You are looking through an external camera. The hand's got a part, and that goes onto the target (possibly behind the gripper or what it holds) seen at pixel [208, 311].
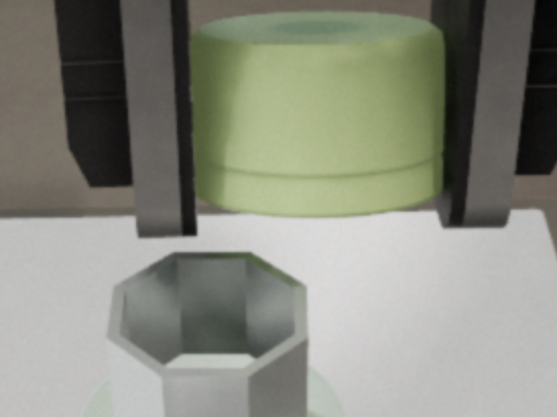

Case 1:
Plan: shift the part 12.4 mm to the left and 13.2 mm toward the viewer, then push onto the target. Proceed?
No. Tilt the part's back end 19° toward the viewer, pivoting on its bottom. Then make that move, and guide it straight on.
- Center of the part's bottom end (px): x=316, y=184
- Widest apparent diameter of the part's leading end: 252 px
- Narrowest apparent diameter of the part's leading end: 63 px
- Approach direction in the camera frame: [0.02, 0.78, 0.63]
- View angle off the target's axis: 51°
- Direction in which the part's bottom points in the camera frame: [0.02, 0.94, 0.33]
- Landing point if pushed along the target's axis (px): x=315, y=240
